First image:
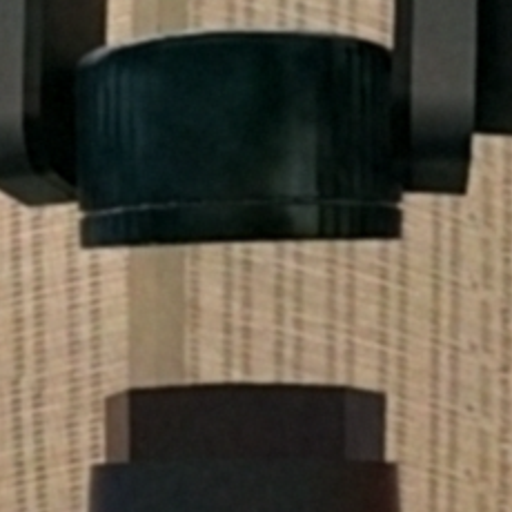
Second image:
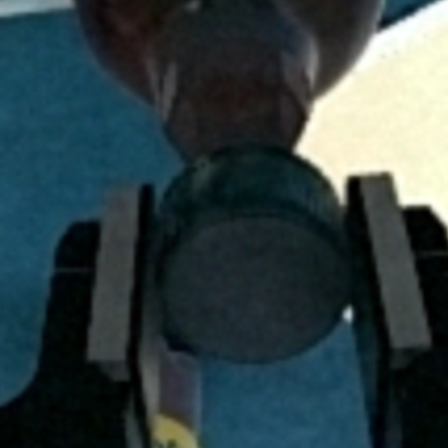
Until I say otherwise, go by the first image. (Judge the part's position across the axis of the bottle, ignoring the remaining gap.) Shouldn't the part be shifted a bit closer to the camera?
Yes

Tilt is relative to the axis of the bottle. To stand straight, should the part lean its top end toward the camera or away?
away

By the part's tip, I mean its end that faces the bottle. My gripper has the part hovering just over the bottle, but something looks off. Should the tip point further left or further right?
Further left.
